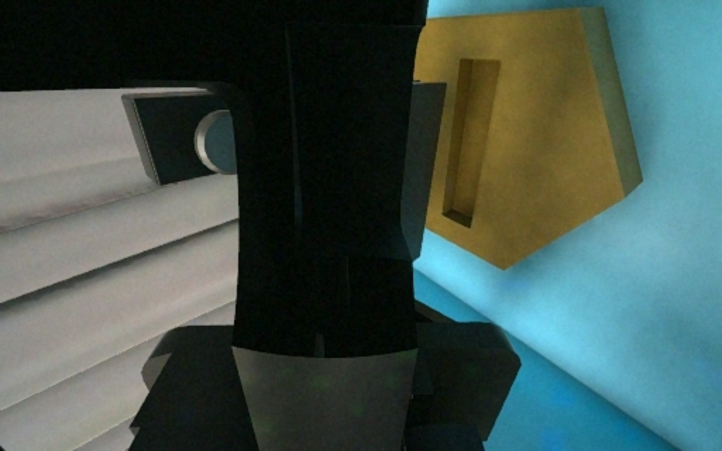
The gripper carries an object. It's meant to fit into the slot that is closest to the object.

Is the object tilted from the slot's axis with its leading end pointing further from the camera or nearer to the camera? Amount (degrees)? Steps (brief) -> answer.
If it were straight, the object would be seen about 47° from end-on
It's seen about 36° from end-on
Its rear end leans 47 - 36 = 11° nearer to the camera, so its leading end points further from the camera
Final answer: 11 deg further
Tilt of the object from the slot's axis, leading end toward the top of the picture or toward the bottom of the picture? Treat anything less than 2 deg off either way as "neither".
neither
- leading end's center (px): [417, 178]
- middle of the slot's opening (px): [465, 152]
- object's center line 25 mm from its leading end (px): [384, 191]
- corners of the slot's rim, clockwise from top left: [460, 58], [501, 60], [470, 229], [441, 215]
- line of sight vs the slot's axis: 38 deg
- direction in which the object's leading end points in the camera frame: [0.69, -0.33, 0.65]
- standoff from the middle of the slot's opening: 39.3 mm
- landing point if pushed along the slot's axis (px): [467, 156]
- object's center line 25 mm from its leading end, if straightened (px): [378, 195]
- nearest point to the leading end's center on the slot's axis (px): [415, 173]
